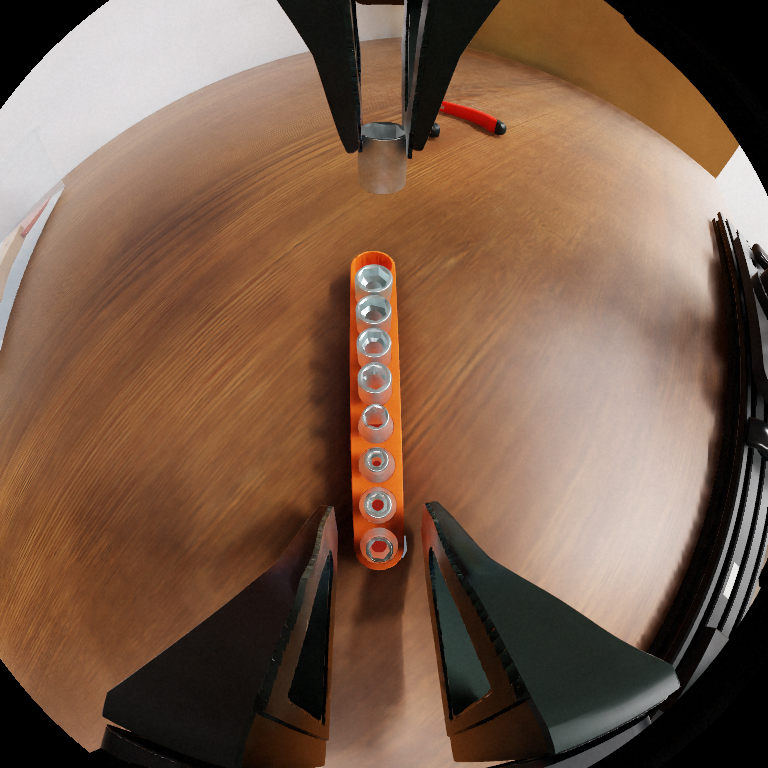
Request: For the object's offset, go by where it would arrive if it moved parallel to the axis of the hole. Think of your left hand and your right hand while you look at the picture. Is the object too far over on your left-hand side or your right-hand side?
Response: It's too far over on the right-hand side.
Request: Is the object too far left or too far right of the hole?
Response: right
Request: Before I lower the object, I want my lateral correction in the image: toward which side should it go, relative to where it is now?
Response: The left.
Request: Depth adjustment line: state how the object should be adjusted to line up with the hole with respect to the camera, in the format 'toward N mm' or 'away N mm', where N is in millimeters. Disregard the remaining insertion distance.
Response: toward 2.5 mm
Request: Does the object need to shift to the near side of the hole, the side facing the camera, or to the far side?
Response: near
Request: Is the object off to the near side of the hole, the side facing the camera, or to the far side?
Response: far
